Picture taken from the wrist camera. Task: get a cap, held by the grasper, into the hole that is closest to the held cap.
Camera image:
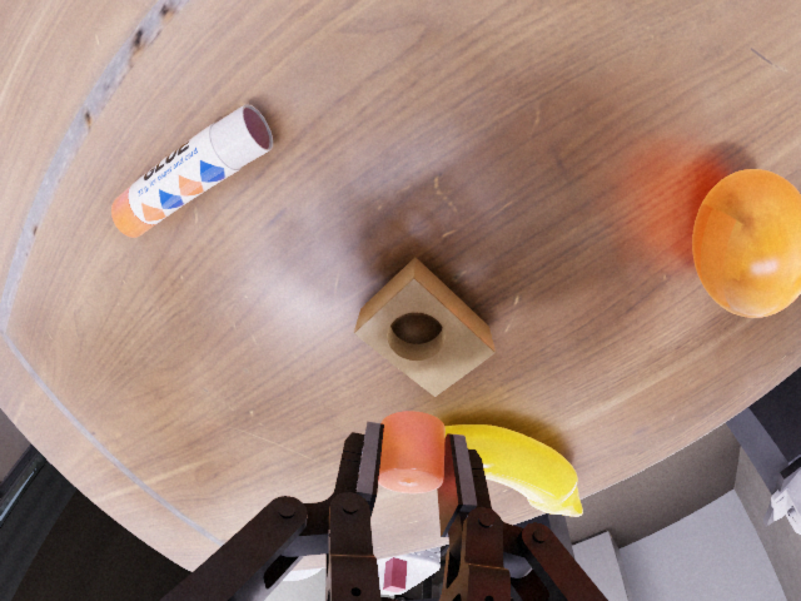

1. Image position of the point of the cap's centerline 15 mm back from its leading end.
(410, 460)
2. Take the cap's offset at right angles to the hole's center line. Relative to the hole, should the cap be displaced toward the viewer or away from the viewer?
Toward the viewer
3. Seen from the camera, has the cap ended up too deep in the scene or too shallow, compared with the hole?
Too deep
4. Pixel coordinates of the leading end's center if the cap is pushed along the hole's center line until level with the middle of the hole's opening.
(415, 365)
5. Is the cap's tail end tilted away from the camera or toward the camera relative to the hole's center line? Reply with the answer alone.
Away
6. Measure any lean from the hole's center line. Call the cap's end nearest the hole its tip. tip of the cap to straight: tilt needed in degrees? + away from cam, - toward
+12°
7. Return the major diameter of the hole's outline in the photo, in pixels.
58 px
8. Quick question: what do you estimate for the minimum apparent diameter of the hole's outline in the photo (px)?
48 px
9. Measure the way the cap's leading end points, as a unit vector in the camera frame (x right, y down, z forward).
[0.08, -0.64, 0.76]
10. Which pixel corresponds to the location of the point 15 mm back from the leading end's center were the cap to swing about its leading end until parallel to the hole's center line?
(411, 455)
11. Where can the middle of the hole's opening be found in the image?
(416, 337)
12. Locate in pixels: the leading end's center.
(412, 428)
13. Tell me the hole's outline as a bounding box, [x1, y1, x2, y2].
[387, 312, 445, 360]
